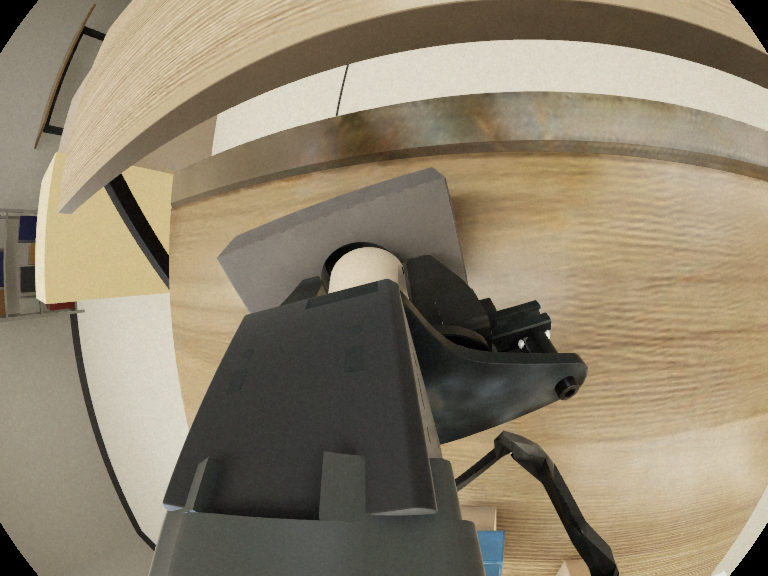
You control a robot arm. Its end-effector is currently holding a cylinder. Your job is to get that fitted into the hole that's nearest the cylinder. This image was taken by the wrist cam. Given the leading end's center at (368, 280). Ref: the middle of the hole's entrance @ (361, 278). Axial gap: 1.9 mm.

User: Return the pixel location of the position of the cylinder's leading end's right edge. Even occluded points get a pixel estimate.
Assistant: (405, 279)
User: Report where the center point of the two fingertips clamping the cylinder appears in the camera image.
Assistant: (369, 291)
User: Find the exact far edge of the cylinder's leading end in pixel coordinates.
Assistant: (368, 310)
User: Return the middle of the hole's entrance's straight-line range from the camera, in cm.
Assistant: 12.7 cm
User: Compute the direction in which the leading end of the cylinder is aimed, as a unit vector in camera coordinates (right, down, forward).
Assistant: [-0.07, -0.53, 0.84]
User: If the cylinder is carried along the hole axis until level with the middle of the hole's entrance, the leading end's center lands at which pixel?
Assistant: (367, 277)
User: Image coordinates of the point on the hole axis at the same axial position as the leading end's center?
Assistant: (361, 280)
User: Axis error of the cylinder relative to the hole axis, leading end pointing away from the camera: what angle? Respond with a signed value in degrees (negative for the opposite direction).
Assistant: -1
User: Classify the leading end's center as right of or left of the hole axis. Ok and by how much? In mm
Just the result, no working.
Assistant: 3 mm right
